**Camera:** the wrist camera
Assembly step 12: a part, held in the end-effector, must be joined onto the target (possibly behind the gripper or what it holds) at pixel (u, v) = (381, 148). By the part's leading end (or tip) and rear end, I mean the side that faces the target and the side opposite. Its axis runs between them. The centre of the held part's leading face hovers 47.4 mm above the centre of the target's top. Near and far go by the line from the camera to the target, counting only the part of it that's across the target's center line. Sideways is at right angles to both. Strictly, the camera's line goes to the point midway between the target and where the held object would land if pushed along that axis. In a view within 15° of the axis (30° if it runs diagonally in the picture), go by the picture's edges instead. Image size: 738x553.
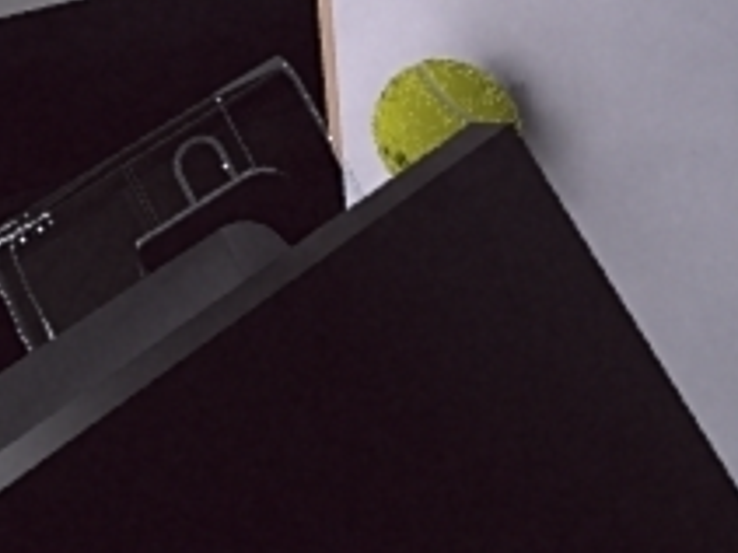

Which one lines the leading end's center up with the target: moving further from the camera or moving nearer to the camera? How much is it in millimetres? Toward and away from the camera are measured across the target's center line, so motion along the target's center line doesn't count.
Hard to tell from this view: probably between 8.0 mm nearer and 16.0 mm further. A closer look or another angle would help.
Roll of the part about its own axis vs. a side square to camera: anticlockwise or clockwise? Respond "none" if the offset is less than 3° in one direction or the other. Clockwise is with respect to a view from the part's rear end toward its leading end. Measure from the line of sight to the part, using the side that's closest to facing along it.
clockwise
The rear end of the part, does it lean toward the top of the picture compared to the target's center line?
no
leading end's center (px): x=285, y=178
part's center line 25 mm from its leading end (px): x=236, y=210
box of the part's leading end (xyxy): [214, 50, 519, 464]
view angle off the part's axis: 84°
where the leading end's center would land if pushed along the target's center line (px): x=383, y=147
